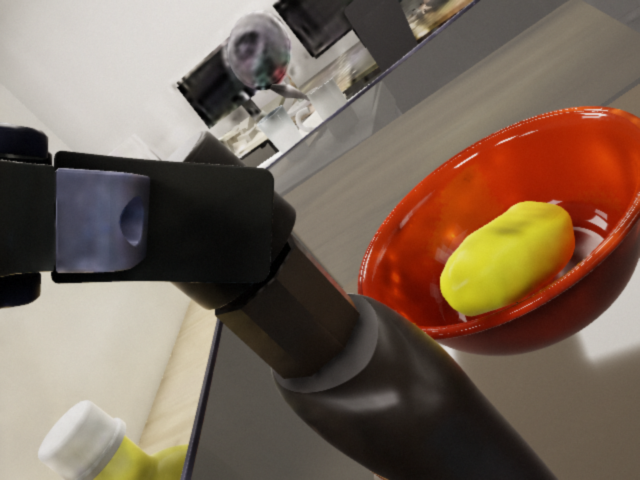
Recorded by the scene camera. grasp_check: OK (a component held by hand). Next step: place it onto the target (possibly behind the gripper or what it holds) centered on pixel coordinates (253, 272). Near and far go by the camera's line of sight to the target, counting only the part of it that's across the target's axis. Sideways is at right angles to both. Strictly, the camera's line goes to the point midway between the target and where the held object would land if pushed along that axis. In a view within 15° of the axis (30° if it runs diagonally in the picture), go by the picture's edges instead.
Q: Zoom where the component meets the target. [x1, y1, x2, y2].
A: [140, 190, 340, 390]
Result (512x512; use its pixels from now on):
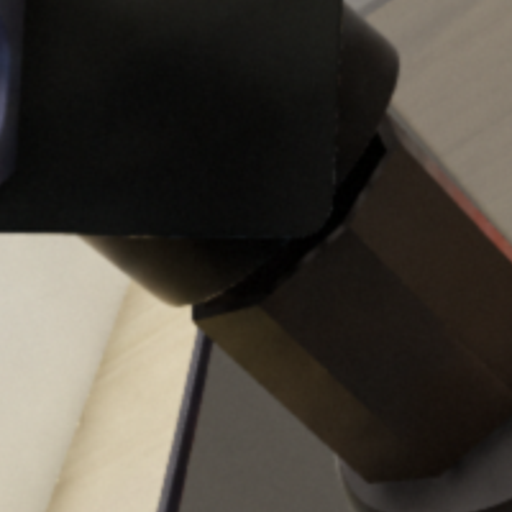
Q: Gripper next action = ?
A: Swing the component's back end 4° right, pivoting on its bottom. Move the component 2 mm left and 3 mm towards the camera. Then slide it straight on.
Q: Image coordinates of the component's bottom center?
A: (277, 170)
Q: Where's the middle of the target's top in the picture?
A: (291, 210)
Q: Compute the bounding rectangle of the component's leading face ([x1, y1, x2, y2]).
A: [159, 42, 403, 310]
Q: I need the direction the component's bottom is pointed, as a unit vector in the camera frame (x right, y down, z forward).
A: [0.67, 0.64, 0.39]
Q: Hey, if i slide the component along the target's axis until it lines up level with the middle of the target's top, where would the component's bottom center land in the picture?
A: (297, 190)
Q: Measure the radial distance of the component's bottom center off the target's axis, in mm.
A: 3 mm
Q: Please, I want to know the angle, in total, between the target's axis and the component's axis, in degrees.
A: 4°
